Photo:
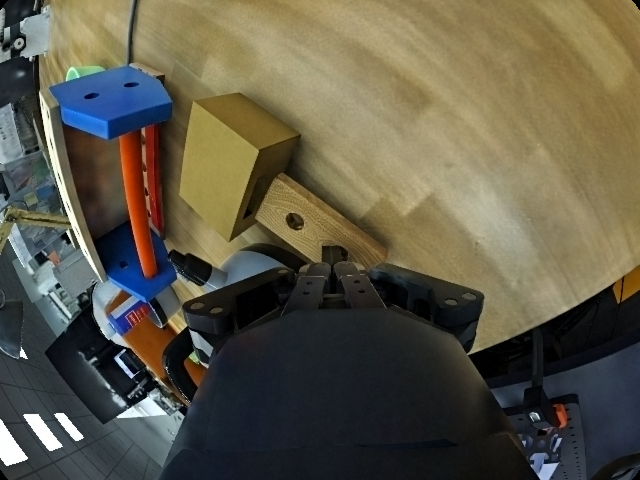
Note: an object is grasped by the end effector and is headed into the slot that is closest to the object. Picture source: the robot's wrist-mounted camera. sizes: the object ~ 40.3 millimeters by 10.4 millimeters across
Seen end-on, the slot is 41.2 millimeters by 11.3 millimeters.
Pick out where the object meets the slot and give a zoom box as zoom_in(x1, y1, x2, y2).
zoom_in(230, 130, 420, 320)
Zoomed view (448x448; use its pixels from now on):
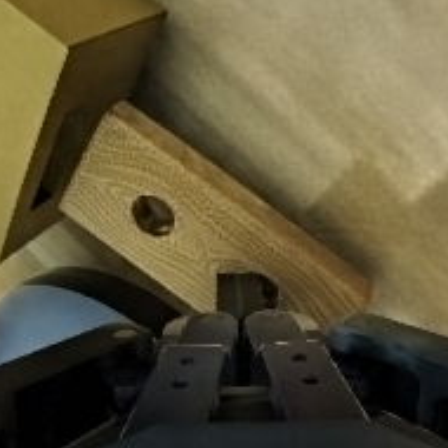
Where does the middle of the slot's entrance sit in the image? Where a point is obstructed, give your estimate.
(58, 158)
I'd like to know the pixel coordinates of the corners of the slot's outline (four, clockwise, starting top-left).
(65, 112), (91, 99), (53, 196), (29, 211)
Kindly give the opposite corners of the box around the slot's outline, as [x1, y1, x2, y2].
[29, 99, 91, 211]
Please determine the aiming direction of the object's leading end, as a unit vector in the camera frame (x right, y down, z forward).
[-0.81, -0.59, -0.05]
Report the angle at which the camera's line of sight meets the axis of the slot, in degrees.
69
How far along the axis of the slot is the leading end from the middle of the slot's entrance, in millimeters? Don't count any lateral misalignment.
6 mm
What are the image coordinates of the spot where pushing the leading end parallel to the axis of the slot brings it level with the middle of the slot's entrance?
(72, 142)
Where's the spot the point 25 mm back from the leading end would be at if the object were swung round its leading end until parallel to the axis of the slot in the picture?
(151, 208)
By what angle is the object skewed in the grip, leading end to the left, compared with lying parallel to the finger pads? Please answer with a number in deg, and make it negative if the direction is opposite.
52
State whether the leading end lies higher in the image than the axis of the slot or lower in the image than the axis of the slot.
Higher
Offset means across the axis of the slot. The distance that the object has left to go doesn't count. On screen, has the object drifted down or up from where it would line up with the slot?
Up
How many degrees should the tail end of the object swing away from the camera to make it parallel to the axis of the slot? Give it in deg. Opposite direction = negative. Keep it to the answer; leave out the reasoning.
-7
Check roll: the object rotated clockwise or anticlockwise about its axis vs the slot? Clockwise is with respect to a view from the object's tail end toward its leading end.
Clockwise
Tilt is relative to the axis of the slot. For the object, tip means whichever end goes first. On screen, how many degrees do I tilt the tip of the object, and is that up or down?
4°, up
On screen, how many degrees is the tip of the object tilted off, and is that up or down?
4°, down
